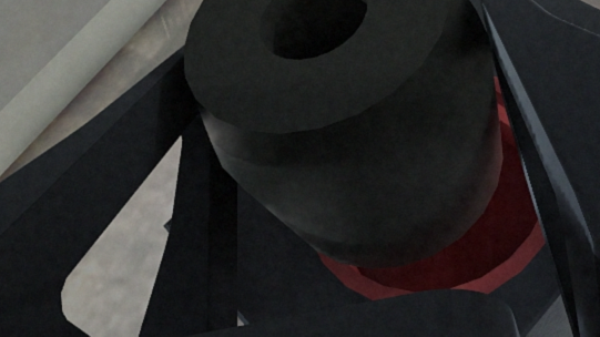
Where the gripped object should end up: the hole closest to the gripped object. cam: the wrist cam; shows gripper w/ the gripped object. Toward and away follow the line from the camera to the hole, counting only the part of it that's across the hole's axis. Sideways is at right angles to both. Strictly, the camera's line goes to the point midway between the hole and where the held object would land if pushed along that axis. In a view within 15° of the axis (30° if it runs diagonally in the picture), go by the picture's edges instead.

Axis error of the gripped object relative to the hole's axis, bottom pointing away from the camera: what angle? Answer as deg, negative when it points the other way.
-1
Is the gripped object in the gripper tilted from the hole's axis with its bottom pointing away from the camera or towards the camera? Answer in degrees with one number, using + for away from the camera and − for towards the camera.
-1
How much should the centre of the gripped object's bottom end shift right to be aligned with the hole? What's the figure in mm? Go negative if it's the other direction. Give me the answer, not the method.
6
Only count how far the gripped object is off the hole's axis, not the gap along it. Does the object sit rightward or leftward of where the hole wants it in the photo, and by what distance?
Leftward, 6 mm
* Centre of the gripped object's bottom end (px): (389, 159)
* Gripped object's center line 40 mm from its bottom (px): (325, 38)
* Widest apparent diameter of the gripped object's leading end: 229 px
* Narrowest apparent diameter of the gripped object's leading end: 191 px
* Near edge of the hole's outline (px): (482, 276)
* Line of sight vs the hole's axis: 31°
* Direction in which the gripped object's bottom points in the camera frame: [0.24, 0.57, 0.79]
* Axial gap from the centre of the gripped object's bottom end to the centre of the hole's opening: 9 mm
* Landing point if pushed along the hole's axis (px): (400, 179)
